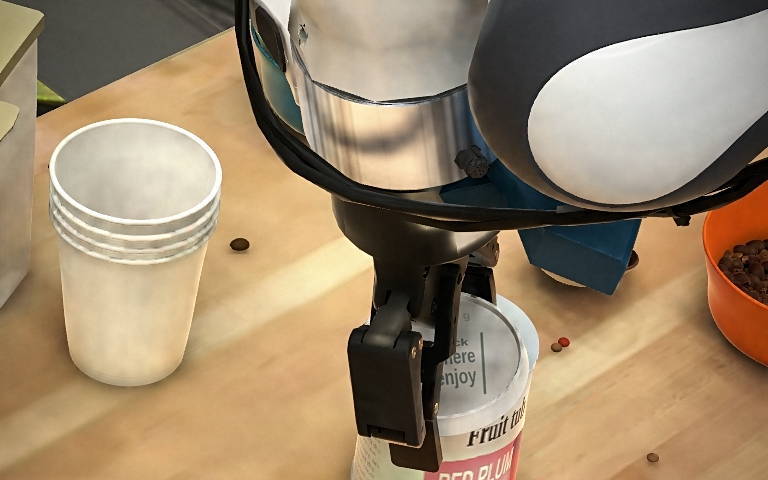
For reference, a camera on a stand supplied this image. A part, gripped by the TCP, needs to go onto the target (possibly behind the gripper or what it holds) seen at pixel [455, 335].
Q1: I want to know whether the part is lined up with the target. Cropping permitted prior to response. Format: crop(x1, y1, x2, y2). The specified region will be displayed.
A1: crop(180, 110, 550, 480)
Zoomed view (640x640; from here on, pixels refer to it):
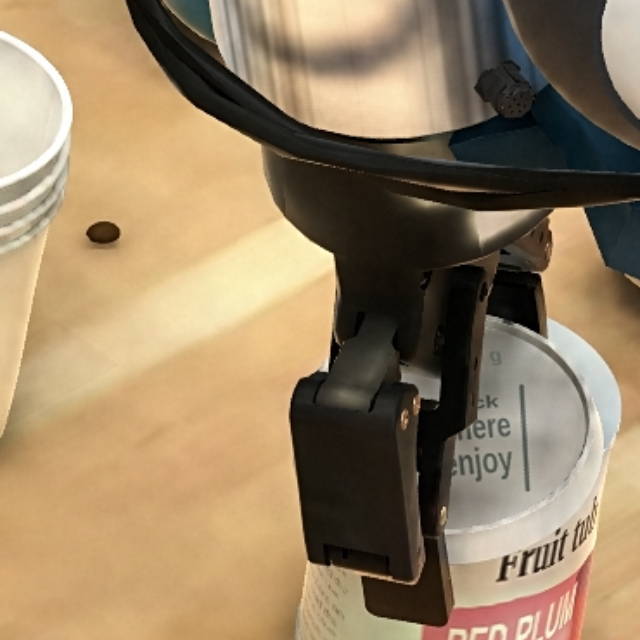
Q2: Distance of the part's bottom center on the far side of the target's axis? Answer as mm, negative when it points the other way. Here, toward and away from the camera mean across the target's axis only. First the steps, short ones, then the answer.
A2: Bottom at (447, 445), target at (477, 390)
Gap along the axis ≈ 7.3 mm
Pushed straight on, it lands at (444, 467)
Its miss has a component of 80.6 px nearer to the camera
Scale that way ≈ 2.55 px/mm
Offset = 80.6 / 2.55 = 31.6 mm
Answer: -31.6
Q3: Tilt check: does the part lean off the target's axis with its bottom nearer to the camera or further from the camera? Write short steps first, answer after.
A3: Bottom at (447, 445)
10 mm back along its center line: (446, 419)
If it were straight, that would be at (451, 416)
The difference has a component of 3.7 px nearer to the camera
At about 2.59 px/mm, that's 3.7 / 2.59 = 1.4 mm
Its tail end leans asin(1.4 / 10) = 8° that way, so its bottom points further from the camera
Answer: Further
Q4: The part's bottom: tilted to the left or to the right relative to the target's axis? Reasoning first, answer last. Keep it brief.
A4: Bottom at (447, 445)
10 mm back along its center line: (446, 419)
If it were straight, that would be at (451, 416)
The difference has a component of 4.5 px to the left
At about 3.96 px/mm, that's 4.5 / 3.96 = 1.1 mm
Its tail end leans asin(1.1 / 10) = 6° that way, so its bottom points to the right
Answer: Right
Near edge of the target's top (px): (463, 487)
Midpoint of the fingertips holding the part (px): (464, 517)
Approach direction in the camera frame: [-0.10, 0.77, 0.63]
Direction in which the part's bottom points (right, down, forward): [0.03, 0.69, 0.72]
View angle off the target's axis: 50°
